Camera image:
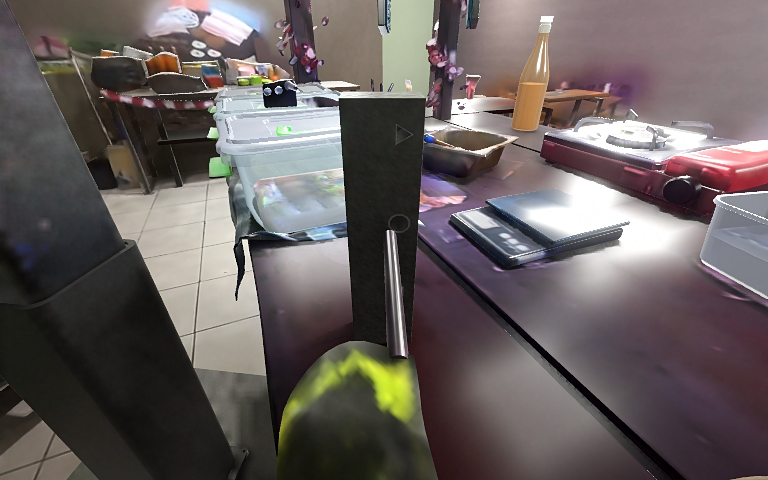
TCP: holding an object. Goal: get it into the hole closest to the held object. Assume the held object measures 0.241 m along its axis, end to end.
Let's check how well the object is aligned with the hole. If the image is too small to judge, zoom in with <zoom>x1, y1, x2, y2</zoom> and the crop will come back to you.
<zoom>350, 190, 450, 290</zoom>
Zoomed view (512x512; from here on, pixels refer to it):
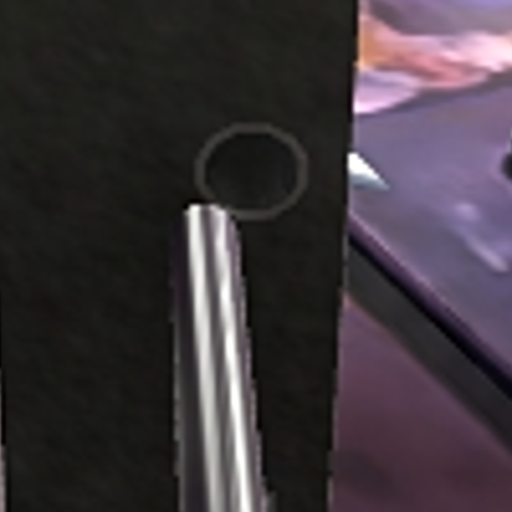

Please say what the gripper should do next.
Shift the object 7.0 mm right and 2.5 mm away from the camera. Then push it straight in.
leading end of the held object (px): (202, 232)
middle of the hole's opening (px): (252, 172)
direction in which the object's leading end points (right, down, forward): [-0.05, -0.52, 0.85]
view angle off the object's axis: 31 degrees
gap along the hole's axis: 18.2 mm
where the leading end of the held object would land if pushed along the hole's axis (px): (195, 161)
